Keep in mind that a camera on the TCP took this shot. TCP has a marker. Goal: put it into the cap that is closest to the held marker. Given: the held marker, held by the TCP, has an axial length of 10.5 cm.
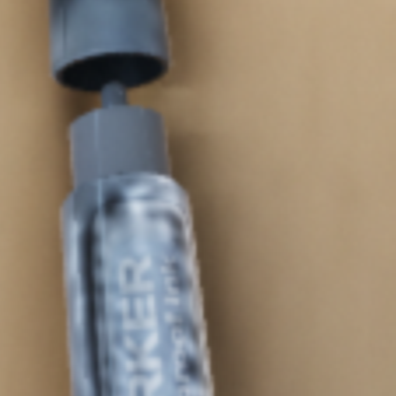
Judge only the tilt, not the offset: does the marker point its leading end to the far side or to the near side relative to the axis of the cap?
Far side
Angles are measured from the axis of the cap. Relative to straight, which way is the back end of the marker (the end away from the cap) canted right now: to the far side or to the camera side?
Camera side
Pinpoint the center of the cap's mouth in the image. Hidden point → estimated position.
(112, 72)
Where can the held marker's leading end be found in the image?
(113, 83)
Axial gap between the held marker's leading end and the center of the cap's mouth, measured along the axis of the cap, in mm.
1.9 mm
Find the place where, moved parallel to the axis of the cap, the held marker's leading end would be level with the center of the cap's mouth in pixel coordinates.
(112, 71)
